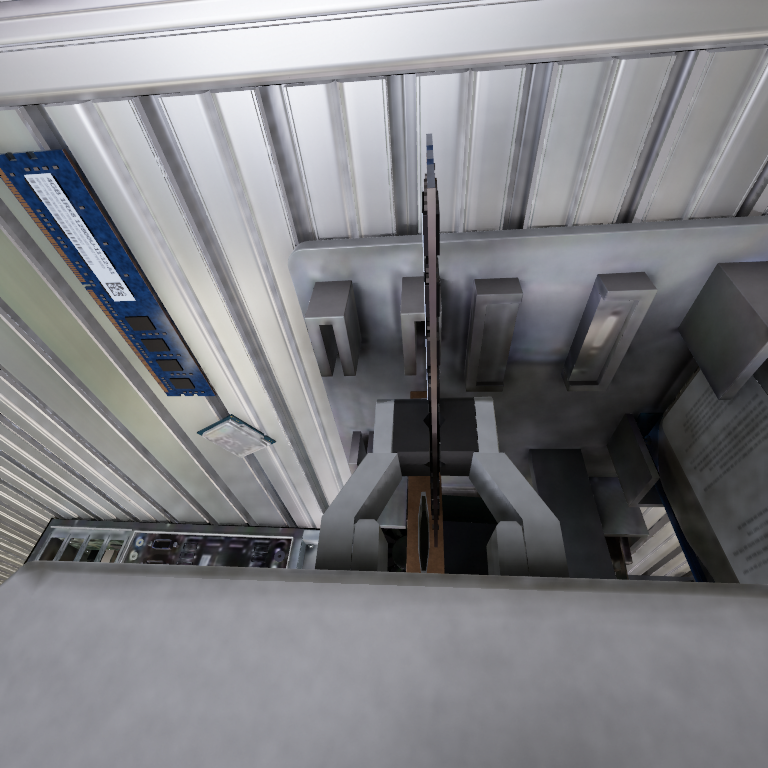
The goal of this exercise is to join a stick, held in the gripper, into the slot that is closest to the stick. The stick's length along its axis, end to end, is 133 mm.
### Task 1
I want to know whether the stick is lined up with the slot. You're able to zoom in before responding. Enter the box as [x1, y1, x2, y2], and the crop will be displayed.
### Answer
[240, 250, 580, 590]
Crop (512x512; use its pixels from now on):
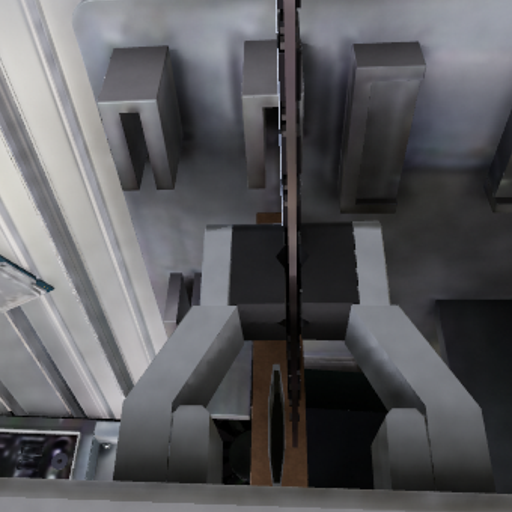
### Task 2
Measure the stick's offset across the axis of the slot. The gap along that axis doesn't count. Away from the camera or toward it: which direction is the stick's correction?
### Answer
Toward the camera.
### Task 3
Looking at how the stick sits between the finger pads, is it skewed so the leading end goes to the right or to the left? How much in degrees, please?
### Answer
0 degrees
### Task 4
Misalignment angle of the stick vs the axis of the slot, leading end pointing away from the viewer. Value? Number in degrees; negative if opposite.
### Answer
-4
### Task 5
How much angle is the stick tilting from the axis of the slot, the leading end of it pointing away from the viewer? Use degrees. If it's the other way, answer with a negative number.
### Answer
-4
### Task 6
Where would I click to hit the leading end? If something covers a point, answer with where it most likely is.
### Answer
[293, 393]
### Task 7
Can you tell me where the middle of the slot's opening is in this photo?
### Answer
[276, 423]
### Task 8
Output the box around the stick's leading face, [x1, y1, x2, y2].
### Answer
[290, 345, 297, 447]
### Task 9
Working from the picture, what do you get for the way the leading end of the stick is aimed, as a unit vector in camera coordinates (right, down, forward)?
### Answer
[0.09, 0.70, 0.71]
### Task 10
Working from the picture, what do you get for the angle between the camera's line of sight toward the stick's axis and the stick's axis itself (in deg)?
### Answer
28 degrees
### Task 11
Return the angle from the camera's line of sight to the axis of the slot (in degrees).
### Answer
21 degrees
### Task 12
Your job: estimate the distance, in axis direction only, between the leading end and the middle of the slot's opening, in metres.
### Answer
0.005 m
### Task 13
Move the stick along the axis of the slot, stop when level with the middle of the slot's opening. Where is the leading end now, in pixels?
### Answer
[293, 400]
